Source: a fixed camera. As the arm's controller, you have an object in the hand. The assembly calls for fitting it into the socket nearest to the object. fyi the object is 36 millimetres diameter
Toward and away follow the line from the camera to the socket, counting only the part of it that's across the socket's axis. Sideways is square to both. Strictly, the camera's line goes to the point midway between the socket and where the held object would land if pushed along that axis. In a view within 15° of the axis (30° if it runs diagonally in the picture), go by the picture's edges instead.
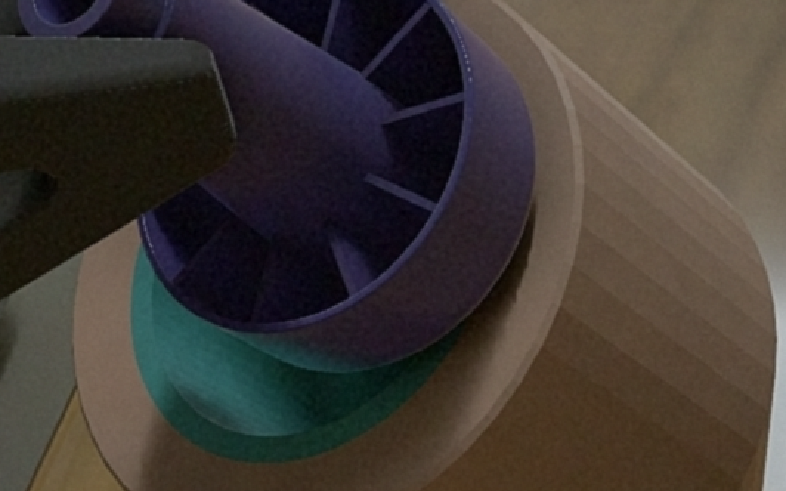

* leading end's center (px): (380, 203)

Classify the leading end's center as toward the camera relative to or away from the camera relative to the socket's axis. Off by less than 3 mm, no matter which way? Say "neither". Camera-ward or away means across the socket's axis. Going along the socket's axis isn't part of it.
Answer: toward

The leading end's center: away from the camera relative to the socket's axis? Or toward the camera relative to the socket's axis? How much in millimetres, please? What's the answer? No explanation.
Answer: 6.5 mm toward

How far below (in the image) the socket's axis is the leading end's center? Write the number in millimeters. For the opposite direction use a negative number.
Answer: -7.7

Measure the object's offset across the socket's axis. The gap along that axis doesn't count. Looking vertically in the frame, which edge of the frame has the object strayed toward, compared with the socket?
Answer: The top edge
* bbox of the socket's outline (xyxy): [151, 69, 475, 435]
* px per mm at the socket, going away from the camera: 7.5
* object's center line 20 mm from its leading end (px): (269, 124)
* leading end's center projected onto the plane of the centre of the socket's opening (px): (391, 211)
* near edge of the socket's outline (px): (431, 337)
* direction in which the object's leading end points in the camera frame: [0.56, 0.27, 0.78]

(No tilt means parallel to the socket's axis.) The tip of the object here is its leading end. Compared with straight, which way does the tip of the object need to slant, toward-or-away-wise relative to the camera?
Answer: Toward the camera
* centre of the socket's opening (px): (306, 249)
